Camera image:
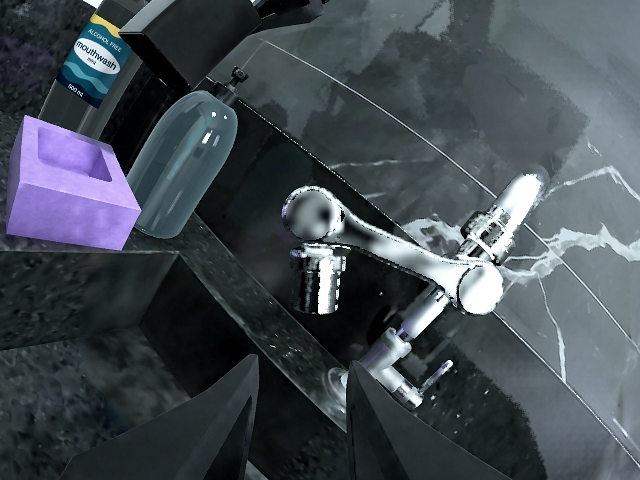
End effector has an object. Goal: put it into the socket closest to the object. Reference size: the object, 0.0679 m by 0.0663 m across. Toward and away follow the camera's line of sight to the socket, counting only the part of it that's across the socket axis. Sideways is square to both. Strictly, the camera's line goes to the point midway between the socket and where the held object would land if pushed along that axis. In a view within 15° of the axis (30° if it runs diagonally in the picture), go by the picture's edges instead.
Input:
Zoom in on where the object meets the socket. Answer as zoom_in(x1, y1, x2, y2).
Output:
zoom_in(0, 0, 300, 300)
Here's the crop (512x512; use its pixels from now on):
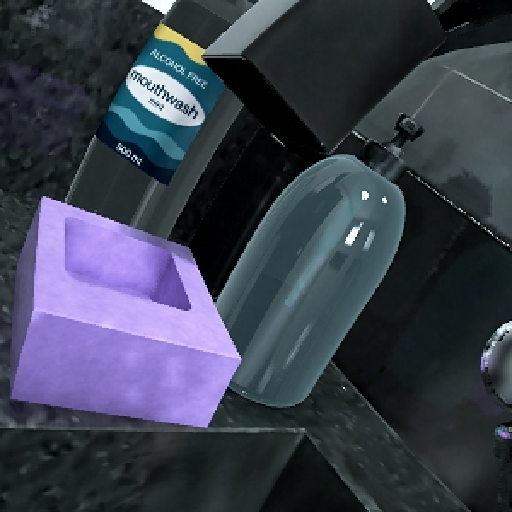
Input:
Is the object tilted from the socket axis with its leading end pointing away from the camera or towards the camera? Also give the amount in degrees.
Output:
towards, 15°
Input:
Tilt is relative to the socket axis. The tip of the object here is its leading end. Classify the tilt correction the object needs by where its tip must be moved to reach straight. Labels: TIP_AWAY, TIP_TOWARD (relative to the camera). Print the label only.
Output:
TIP_AWAY
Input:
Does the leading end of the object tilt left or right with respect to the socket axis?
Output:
left
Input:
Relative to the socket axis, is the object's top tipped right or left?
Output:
right
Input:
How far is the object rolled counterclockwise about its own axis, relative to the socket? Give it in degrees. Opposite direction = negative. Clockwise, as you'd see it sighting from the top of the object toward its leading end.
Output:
0
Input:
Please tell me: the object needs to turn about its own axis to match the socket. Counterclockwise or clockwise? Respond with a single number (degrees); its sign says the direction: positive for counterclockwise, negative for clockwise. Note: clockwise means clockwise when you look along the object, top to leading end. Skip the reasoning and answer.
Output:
0
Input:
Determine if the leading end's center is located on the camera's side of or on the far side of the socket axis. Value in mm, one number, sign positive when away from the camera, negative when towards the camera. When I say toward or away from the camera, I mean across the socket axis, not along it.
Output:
+7.3
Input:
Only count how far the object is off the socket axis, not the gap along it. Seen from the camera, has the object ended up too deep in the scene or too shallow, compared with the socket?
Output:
Too deep
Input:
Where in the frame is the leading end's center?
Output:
[261, 103]
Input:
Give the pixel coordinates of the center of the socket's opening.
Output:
[124, 261]
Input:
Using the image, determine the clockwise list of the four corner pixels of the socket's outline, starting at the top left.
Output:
[64, 214], [170, 251], [194, 313], [64, 276]
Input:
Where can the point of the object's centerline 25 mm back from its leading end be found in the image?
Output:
[298, 66]
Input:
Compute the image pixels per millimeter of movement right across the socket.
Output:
1.9
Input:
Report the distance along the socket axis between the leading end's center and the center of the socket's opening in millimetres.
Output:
97.3 mm
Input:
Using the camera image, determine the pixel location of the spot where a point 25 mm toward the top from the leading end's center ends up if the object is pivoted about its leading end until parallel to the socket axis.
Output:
[293, 59]
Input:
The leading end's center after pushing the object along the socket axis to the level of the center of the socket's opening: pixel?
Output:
[162, 273]
